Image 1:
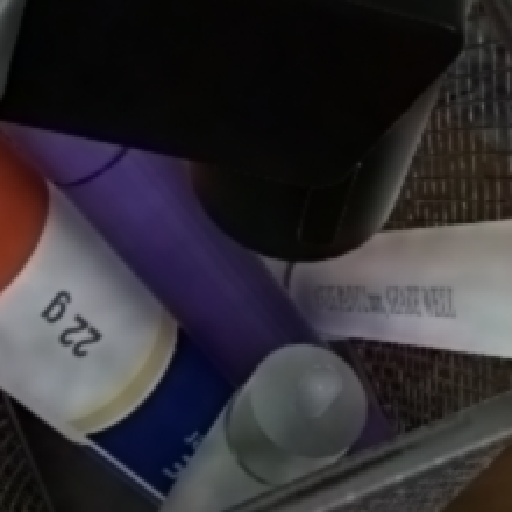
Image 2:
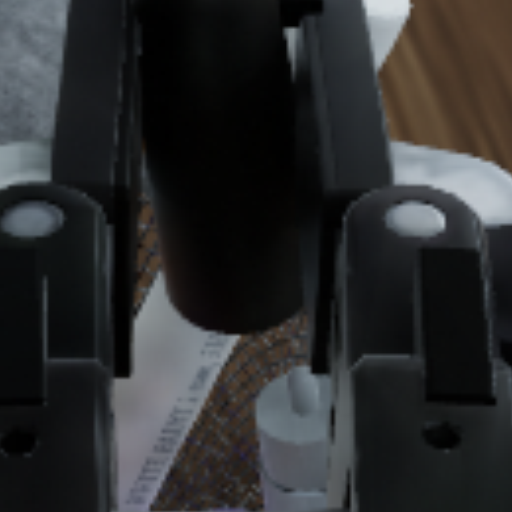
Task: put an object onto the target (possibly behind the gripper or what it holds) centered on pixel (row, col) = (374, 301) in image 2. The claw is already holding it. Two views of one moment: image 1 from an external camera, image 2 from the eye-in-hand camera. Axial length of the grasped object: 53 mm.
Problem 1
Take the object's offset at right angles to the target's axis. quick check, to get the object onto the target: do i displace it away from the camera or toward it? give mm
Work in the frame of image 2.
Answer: away from the camera, 1.8 mm
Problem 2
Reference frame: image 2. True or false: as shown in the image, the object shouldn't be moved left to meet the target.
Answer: True
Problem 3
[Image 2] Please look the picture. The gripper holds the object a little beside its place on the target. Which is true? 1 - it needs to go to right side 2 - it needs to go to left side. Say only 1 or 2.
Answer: 1
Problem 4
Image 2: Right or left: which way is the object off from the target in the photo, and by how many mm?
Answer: Left, 6.2 mm
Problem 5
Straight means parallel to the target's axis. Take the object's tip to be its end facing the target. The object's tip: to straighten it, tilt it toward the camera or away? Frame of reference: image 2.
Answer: Away, by 11°.
